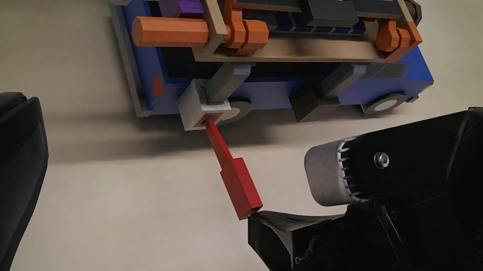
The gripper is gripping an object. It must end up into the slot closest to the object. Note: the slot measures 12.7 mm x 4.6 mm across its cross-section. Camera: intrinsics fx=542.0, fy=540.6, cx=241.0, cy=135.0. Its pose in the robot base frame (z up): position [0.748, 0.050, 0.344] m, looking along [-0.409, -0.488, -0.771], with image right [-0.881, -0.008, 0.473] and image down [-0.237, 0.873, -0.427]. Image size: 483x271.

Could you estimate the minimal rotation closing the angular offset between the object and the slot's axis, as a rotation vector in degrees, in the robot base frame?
[-7, -2, -3]

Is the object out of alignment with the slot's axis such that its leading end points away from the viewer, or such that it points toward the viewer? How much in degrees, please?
4° away

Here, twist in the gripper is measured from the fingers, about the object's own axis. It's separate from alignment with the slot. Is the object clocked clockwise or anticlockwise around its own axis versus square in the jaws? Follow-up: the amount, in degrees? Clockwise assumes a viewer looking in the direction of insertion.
Unclear from this view: probably between 23° clockwise and 16° anticlockwise. A closer look or another angle would help.

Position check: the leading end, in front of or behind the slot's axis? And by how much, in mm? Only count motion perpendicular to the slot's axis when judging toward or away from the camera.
0.2 mm in front

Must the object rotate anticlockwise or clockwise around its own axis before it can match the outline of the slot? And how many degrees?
Can't tell exactly from this view: somewhere between 32° clockwise and 7° anticlockwise. A closer look or another angle would help.

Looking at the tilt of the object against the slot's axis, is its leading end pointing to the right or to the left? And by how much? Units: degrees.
6° left

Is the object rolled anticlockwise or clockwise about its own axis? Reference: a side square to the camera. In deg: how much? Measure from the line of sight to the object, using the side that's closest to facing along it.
Unclear from this view: somewhere between 43° clockwise and 4° clockwise. I'd look again from closer, or from another side.

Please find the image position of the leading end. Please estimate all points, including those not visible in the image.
[208, 121]

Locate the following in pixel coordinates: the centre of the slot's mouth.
[208, 119]

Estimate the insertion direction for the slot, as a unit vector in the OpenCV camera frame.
[-0.27, -0.90, 0.33]

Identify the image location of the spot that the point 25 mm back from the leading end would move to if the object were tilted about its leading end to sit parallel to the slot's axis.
[217, 155]

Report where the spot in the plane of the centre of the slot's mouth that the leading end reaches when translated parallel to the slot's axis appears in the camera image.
[207, 119]
